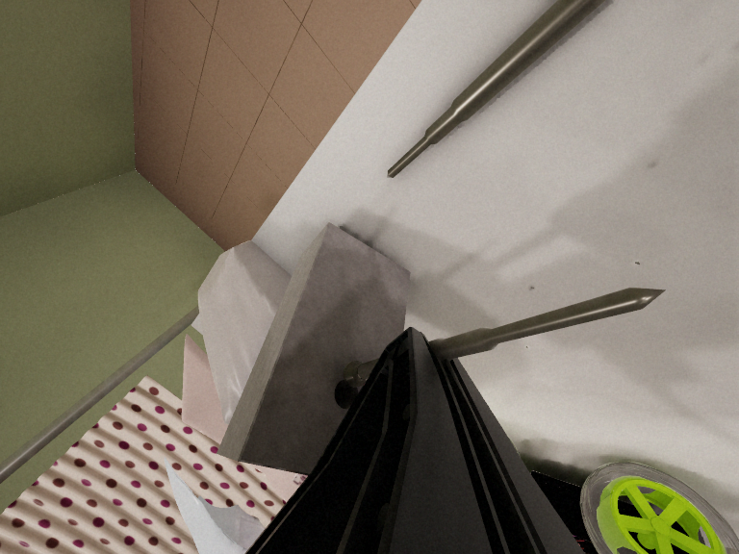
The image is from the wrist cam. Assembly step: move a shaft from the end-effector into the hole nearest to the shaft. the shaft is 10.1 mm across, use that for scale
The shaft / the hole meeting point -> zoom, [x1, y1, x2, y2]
[290, 320, 410, 440]
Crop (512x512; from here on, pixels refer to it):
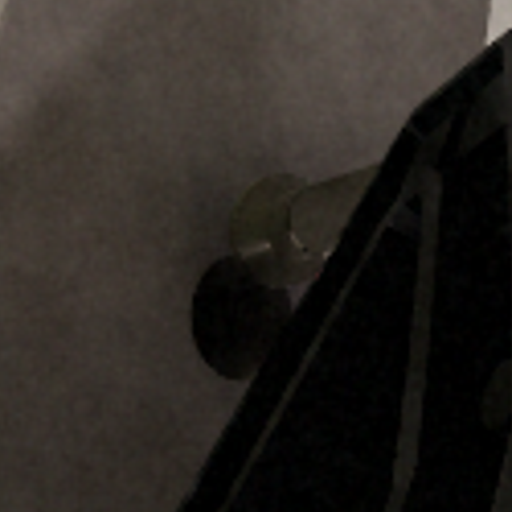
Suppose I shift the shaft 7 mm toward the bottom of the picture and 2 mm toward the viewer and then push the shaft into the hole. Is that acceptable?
Not yet. Tilt the shaft's tail end 10 deg away from the viewer, pivoting on its leading end. Then make that move, and guide it straight in.
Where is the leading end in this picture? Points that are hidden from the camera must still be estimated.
[275, 231]
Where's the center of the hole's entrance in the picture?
[243, 315]
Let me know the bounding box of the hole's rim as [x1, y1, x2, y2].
[190, 253, 293, 381]
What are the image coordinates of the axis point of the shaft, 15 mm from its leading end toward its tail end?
[339, 213]
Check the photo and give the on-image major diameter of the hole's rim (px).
129 px
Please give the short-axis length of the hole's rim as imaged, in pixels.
102 px
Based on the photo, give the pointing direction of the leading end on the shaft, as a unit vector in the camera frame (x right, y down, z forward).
[-0.42, 0.39, 0.82]
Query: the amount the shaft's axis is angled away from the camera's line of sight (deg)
23 deg
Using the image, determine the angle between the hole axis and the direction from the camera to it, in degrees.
31 deg
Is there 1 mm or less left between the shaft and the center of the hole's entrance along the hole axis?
No
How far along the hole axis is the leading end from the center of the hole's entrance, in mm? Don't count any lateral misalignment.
5 mm
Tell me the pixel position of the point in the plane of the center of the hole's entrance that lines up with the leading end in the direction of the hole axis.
[246, 239]
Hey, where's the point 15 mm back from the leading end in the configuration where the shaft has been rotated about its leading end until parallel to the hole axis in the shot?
[364, 205]
